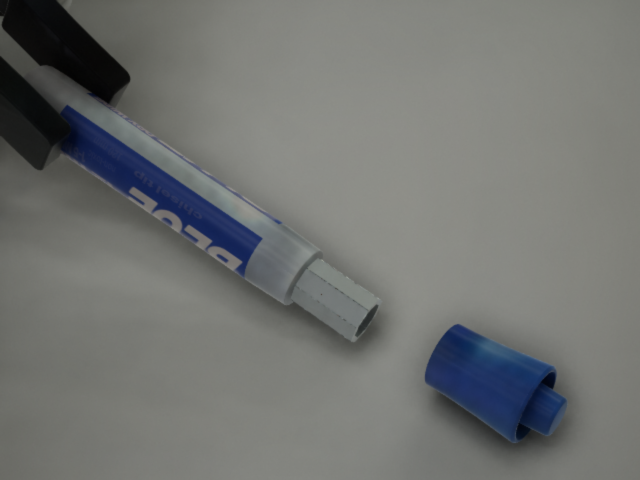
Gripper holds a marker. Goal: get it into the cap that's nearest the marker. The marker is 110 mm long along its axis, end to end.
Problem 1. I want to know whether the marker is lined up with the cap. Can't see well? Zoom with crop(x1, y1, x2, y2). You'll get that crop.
crop(240, 210, 510, 480)
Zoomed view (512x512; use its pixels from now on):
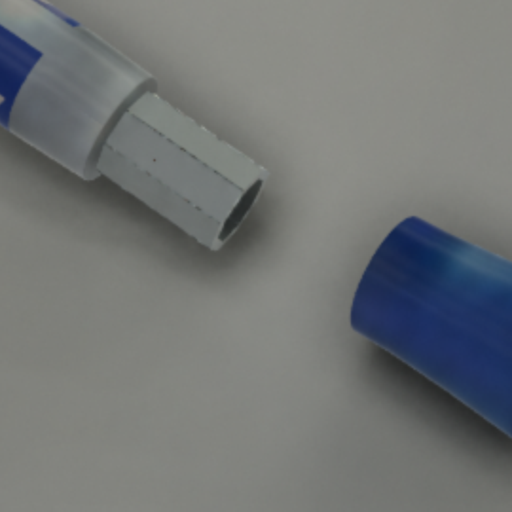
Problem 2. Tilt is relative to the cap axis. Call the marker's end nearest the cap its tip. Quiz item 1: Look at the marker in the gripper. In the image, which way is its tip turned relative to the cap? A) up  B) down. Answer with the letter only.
B
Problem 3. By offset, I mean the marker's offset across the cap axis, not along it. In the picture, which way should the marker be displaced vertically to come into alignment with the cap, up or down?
Up
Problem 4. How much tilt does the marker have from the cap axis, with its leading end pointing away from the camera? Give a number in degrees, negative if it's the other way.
13
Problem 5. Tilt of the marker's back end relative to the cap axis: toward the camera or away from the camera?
toward
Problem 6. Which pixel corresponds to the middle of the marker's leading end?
[240, 210]
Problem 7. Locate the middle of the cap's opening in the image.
[387, 274]
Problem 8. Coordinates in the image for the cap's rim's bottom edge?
[358, 326]
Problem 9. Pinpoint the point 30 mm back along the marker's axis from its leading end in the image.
[53, 82]
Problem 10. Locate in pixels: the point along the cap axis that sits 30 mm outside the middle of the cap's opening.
[190, 164]
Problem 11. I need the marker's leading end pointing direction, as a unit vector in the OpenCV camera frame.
[0.80, 0.54, -0.26]
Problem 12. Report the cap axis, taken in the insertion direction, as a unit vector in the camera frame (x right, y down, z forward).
[0.78, 0.41, -0.47]
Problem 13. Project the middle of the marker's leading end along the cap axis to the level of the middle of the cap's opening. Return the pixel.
[380, 289]
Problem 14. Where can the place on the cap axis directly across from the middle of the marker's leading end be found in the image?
[246, 196]
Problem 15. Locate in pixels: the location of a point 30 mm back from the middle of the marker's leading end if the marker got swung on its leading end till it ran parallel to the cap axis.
[61, 109]
